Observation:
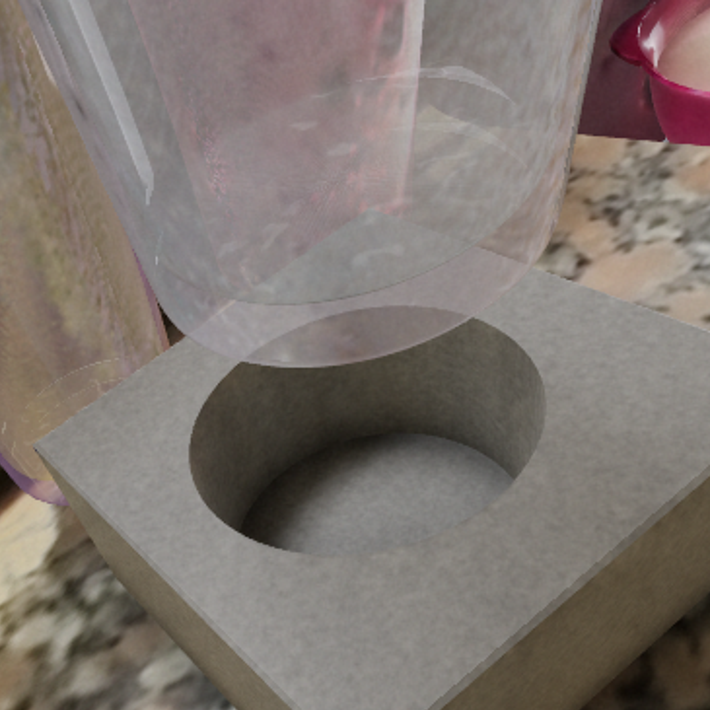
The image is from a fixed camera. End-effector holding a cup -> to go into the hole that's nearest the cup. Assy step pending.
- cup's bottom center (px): (345, 237)
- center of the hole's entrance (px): (356, 416)
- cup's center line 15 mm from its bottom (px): (330, 124)
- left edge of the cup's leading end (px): (160, 283)
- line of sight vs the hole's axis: 49°
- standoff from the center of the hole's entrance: 33 mm
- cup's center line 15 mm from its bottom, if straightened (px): (329, 121)
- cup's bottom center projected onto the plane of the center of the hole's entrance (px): (371, 415)
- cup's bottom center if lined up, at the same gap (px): (327, 239)
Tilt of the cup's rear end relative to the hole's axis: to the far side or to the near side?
near side
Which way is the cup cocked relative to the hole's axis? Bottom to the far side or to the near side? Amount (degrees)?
3° to the far side
